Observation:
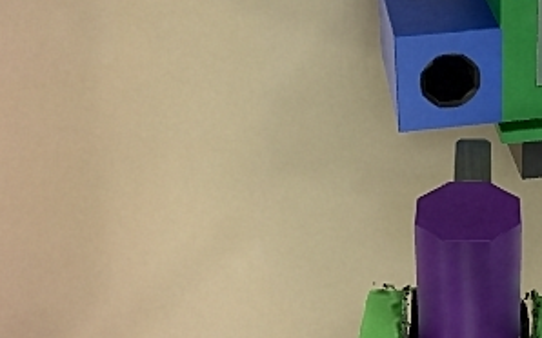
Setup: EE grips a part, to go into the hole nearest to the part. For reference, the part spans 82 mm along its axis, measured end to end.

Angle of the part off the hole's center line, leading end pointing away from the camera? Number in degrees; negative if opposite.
4
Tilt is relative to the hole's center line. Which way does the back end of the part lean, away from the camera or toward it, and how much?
Toward the camera, 4 degrees.
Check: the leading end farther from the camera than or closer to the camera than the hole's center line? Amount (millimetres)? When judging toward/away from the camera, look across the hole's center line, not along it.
0 mm
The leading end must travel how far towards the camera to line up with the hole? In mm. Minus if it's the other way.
0
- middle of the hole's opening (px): (450, 81)
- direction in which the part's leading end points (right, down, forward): [0.00, -0.46, 0.89]
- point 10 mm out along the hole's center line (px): (456, 99)
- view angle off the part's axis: 31°
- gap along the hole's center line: 34 mm
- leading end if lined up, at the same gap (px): (474, 149)
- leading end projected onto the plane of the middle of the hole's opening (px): (449, 81)
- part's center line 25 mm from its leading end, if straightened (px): (494, 212)
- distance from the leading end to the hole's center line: 0 mm
